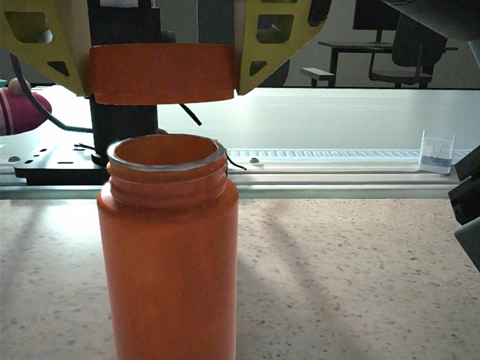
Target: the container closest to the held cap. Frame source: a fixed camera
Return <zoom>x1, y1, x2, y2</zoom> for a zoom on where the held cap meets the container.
<zoom>10, 0, 230, 220</zoom>
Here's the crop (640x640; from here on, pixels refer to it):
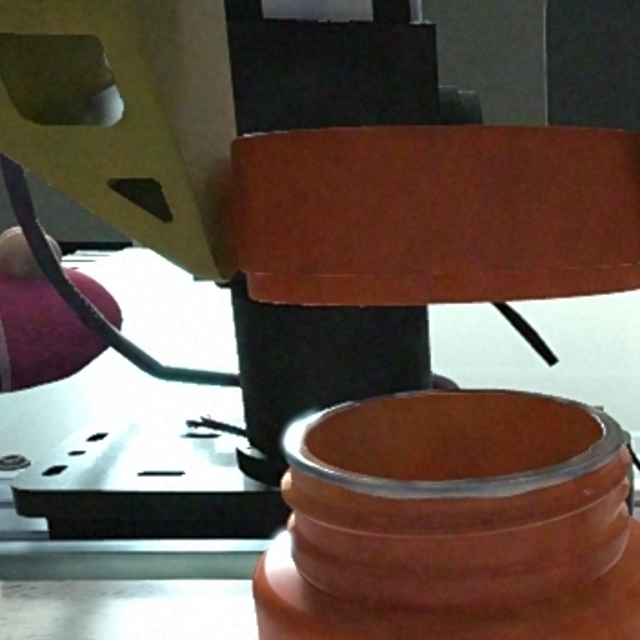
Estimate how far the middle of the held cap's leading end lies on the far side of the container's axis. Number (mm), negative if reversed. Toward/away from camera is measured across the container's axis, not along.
+10.0
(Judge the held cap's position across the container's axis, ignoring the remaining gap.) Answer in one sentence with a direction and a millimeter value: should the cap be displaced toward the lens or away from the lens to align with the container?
It should be displaced 10.0 mm toward the lens.
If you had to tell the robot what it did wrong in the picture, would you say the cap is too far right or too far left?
I'd say it's too far right.
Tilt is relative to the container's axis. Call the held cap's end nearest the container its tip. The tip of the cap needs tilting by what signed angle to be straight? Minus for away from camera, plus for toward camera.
-7°
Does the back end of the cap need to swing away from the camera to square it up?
No
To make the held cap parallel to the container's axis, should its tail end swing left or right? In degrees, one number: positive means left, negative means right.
-1
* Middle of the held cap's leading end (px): (456, 289)
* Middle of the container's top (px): (457, 430)
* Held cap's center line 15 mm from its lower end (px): (448, 165)
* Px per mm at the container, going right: 8.2
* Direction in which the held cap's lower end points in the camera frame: [0.02, 0.97, 0.26]
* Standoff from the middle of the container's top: 15.6 mm
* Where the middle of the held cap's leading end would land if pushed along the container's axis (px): (461, 407)
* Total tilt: 7 deg
